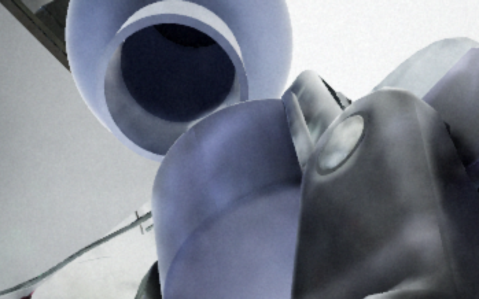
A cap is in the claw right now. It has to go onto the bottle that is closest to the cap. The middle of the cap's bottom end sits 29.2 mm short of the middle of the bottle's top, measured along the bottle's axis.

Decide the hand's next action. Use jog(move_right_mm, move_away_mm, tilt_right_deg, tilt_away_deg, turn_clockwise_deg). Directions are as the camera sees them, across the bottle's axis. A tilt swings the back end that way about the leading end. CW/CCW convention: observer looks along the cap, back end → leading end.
jog(-18.0, -11.6, -9, -6, 0)

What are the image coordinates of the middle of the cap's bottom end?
[256, 195]

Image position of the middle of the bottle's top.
[172, 95]

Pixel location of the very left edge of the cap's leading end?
[150, 206]

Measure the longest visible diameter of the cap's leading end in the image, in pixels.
211 px

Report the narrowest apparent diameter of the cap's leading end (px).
167 px

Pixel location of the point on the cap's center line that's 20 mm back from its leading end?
[284, 260]

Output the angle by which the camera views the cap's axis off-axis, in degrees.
38 degrees

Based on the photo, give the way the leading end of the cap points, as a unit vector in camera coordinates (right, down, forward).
[-0.21, -0.60, 0.77]

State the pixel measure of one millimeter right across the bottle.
4.2

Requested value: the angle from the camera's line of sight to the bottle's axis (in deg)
18 degrees

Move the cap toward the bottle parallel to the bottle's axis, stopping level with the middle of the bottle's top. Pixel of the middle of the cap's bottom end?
[246, 139]

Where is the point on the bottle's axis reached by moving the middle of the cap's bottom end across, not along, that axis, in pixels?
[163, 142]
